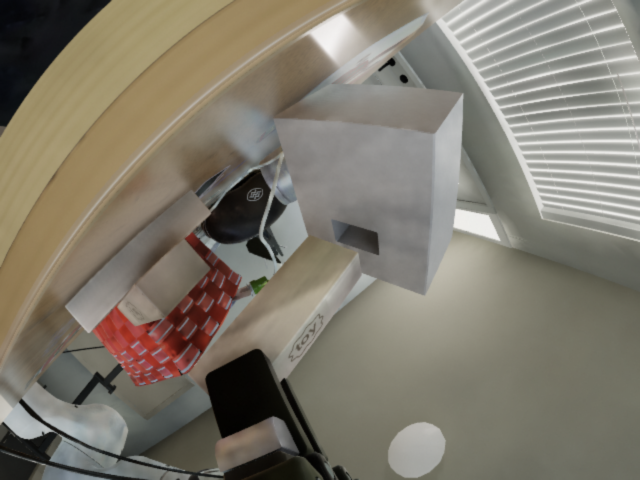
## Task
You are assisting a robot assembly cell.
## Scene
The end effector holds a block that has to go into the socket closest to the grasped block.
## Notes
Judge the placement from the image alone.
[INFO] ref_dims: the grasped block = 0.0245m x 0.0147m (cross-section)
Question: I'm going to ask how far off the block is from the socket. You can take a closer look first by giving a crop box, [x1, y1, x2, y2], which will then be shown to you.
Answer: [220, 150, 450, 380]
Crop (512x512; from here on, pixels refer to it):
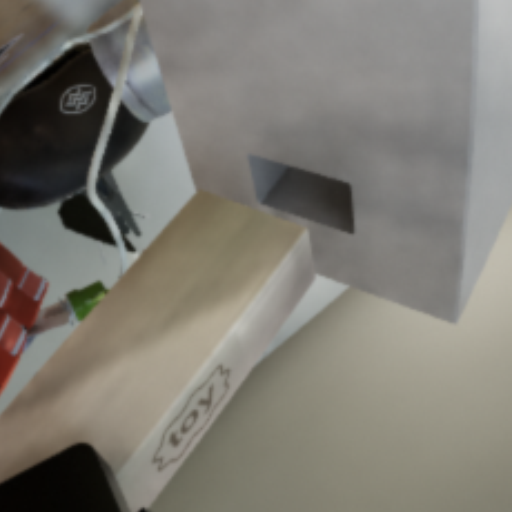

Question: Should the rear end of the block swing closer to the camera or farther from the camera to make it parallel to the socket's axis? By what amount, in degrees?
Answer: closer, 2 degrees

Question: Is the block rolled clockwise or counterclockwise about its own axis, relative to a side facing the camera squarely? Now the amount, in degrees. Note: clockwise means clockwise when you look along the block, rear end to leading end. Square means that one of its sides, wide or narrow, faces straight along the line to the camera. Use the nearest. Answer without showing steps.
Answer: counterclockwise, 32 degrees

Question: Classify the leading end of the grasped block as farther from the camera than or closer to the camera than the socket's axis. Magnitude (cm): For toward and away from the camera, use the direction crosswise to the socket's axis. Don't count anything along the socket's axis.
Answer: closer, 0.91 cm

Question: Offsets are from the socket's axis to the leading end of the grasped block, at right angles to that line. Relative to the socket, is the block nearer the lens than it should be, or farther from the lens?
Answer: Nearer

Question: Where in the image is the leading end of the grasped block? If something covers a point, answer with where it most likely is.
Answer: [257, 232]

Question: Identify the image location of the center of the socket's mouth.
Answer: [301, 194]

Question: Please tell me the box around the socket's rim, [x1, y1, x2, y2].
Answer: [246, 153, 355, 235]

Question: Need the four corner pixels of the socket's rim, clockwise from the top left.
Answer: [246, 153], [350, 183], [355, 235], [257, 203]

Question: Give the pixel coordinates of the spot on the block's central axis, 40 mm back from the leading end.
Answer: [126, 396]

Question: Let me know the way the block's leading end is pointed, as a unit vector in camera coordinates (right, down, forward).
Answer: [0.56, -0.66, 0.50]

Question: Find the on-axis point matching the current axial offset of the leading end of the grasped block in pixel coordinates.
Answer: [252, 258]

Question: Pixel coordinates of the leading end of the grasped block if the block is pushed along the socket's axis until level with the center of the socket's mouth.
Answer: [308, 167]
